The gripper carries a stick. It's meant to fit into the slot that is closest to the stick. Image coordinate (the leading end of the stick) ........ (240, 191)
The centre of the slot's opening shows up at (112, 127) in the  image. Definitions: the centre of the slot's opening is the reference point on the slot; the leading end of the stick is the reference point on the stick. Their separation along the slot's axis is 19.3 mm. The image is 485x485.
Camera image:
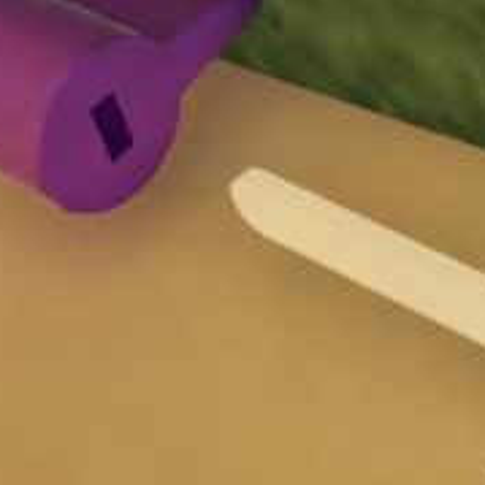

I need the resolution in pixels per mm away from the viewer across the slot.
7.4
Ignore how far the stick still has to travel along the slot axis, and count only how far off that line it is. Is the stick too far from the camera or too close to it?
Too close to the camera, by 3.6 mm.
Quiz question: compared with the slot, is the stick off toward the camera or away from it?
Toward it
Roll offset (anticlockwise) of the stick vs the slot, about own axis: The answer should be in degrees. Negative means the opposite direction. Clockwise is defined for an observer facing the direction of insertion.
-3
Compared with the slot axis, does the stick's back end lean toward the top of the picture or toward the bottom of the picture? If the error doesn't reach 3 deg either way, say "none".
none
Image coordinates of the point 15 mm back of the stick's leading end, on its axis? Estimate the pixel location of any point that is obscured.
(361, 250)
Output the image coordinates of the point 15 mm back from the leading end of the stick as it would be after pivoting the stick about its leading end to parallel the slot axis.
(372, 258)
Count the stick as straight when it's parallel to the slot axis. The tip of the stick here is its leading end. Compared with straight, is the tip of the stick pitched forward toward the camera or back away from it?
The tip is pitched back away from the camera.
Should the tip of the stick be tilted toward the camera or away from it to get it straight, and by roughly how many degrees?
Toward the camera, 7°
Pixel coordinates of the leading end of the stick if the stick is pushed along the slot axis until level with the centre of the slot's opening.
(88, 114)
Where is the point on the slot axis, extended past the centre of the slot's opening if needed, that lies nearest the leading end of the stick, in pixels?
(262, 204)
